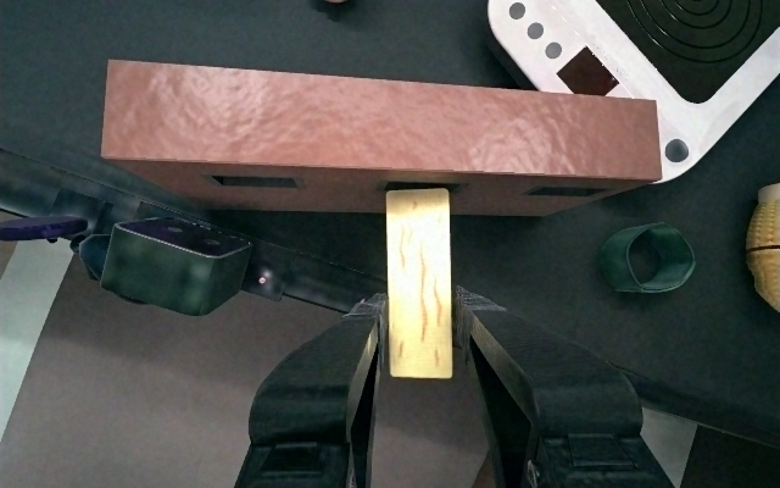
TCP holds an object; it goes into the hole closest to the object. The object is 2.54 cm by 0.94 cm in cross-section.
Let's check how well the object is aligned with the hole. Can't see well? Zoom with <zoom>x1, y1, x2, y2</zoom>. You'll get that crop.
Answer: <zoom>290, 100, 620, 430</zoom>
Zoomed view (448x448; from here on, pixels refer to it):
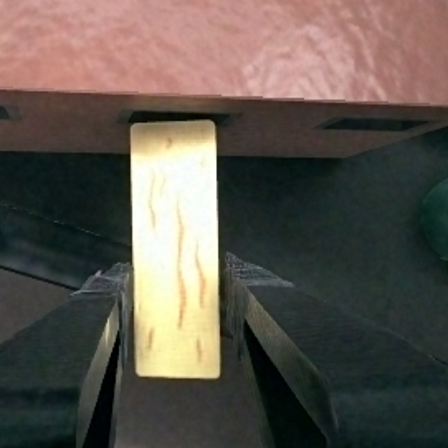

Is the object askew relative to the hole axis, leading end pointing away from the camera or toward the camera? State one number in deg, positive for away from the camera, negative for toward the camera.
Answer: -5

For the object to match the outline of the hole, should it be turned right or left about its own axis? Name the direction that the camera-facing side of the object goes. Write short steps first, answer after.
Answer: Across its leading end, its midline runs from [132, 125] to [214, 121]
Matched to the hole, that would run from [132, 123] to [212, 123]
So it's rolled about 16° left
So: Right

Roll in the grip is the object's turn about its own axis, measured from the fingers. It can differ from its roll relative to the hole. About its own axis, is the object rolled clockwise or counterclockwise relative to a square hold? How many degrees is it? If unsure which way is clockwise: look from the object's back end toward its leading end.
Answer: Counterclockwise, 6°

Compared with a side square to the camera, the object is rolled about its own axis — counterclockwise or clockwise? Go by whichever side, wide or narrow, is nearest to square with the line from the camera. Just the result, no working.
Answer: Counterclockwise

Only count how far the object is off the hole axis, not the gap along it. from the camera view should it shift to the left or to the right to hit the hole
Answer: to the right

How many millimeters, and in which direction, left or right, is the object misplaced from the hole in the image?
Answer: 1.5 mm, left
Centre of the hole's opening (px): [177, 118]
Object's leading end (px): [172, 123]
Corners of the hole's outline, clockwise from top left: [133, 111], [231, 114], [217, 125], [127, 122]
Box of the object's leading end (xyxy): [129, 119, 215, 127]
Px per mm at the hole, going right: 3.3
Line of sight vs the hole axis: 75°
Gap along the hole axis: 1.3 mm
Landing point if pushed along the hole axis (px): [172, 119]
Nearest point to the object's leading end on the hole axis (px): [177, 123]
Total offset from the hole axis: 1.5 mm
